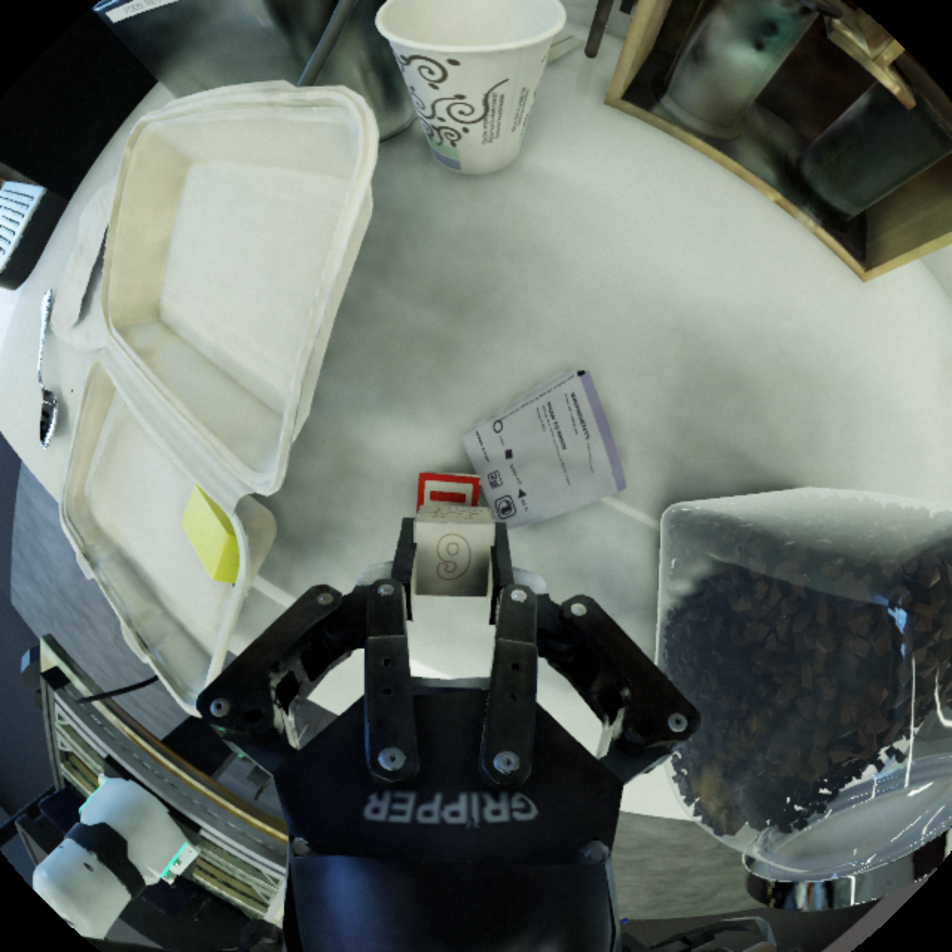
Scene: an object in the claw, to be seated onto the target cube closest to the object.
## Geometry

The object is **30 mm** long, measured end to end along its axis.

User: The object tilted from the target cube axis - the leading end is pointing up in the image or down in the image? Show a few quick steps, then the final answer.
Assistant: Leading end at x=453, y=538
30 mm back along its center line: x=453, y=560
If it were straight, that would be at x=448, y=553
The difference has a component of 7.3 px down in the image
At about 2.61 px/mm, that's 7.3 / 2.61 = 2.8 mm
Its tail end leans asin(2.8 / 30) = 5° that way, so its leading end points up in the image
So: Up

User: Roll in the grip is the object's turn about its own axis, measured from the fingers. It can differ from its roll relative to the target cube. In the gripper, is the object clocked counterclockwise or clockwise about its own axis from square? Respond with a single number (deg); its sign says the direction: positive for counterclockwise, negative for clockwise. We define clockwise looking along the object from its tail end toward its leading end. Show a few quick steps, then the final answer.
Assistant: Across its leading end, its midline runs from x=419, y=537 to x=487, y=539
Square in the fingers, that would run from x=419, y=536 to x=487, y=540
So it's rolled about 1° counterclockwise
So: 1

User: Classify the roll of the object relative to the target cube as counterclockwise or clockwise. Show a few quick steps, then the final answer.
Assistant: Across its leading end, its midline runs from x=419, y=537 to x=487, y=539
Matched to the target cube, that would run from x=419, y=536 to x=487, y=540
So it's rolled about 2° counterclockwise
So: Counterclockwise

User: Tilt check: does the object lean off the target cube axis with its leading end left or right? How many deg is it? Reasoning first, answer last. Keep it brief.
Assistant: Leading end at x=453, y=538
30 mm back along its center line: x=453, y=560
If it were straight, that would be at x=448, y=553
The difference has a component of 5.2 px right
At about 2.69 px/mm, that's 5.2 / 2.69 = 1.9 mm
Its tail end leans asin(1.9 / 30) = 4° that way, so its leading end points left
So: 4 deg left

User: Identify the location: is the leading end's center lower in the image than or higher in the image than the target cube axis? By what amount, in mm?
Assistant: 13.0 mm lower

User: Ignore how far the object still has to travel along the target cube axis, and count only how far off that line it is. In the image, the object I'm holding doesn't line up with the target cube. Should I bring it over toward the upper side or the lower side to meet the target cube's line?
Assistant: upper
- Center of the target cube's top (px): x=447, y=505
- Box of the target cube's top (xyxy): [414, 472, 480, 539]
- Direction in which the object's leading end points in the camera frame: [-0.05, -0.13, 0.99]

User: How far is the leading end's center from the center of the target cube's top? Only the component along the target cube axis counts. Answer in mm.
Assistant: Unclear from nearly end-on: probably 7 to 28 mm. A side view would help.
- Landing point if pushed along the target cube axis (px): x=455, y=533
